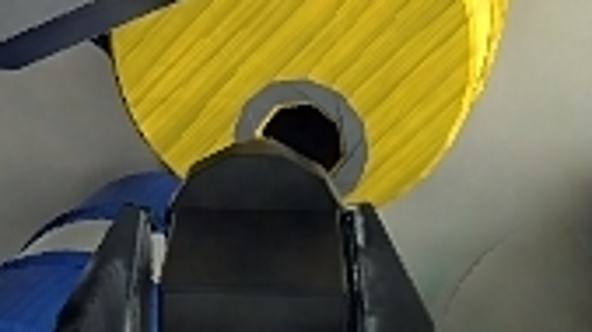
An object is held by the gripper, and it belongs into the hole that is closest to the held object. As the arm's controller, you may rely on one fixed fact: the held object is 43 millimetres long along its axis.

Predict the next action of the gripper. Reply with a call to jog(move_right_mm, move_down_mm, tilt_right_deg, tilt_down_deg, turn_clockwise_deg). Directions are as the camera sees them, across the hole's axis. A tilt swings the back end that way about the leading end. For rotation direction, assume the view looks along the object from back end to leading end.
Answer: jog(0.3, 4.1, -14, -3, 0)
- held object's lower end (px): (259, 168)
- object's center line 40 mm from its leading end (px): (252, 308)
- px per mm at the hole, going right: 6.1
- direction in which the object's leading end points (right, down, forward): [0.01, -0.33, 0.94]
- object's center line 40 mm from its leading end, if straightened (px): (161, 285)
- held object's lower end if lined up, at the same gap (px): (261, 195)
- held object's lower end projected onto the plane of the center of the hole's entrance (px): (298, 121)
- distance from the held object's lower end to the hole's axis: 4 mm
